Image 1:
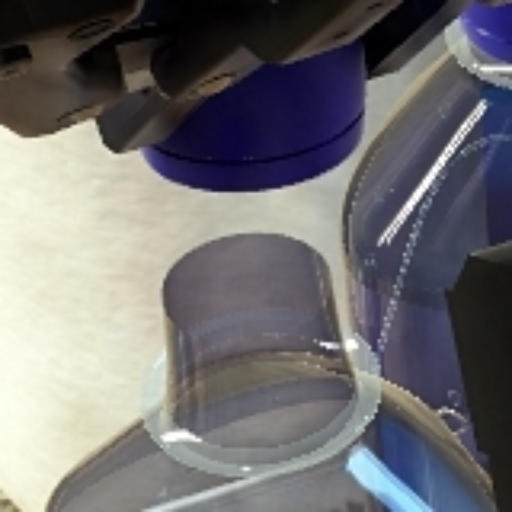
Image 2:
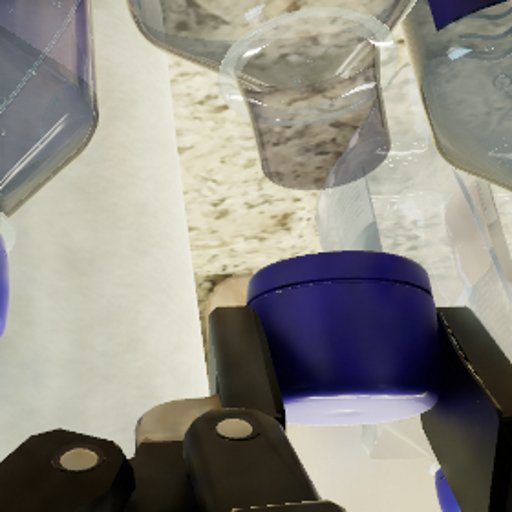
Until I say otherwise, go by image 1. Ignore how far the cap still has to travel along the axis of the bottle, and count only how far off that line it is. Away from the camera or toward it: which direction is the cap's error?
Toward the camera.
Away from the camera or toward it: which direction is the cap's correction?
Away from the camera.
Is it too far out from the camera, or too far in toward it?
Too far in toward the camera, 0.7 mm.
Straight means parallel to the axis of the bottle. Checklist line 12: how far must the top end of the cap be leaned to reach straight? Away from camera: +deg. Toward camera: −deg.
-11°
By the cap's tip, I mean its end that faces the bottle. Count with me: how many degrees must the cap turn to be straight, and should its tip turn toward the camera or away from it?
11 degrees, away from the camera.
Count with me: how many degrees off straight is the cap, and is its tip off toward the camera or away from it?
11 degrees, toward the camera.
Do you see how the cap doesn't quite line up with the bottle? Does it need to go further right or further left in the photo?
It needs to go further left.
